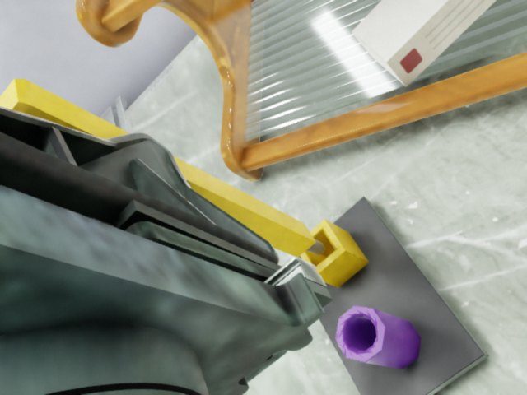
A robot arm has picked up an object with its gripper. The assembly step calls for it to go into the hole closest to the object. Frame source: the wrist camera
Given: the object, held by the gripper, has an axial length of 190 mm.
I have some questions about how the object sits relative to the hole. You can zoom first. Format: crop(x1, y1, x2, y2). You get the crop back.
crop(270, 210, 370, 310)
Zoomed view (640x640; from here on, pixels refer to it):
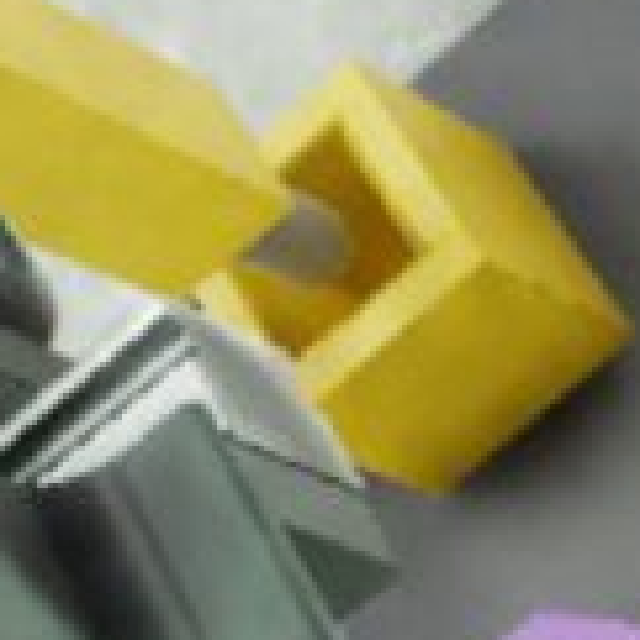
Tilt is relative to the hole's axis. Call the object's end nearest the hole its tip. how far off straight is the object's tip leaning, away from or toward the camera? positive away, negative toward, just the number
+2°
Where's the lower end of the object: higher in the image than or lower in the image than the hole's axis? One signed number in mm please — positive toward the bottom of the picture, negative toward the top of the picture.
0.4
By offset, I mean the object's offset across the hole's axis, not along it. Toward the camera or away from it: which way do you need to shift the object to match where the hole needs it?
Away
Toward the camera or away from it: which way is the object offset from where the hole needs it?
Toward
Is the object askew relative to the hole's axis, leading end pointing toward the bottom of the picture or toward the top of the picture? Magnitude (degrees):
0°
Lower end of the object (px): (325, 253)
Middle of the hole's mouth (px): (313, 243)
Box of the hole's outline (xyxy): [208, 121, 423, 368]
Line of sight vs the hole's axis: 35°
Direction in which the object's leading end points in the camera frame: [0.58, 0.31, 0.75]
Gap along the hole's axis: 1.2 mm
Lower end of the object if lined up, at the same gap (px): (306, 240)
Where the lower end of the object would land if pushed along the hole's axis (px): (332, 256)
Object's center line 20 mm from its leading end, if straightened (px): (206, 197)
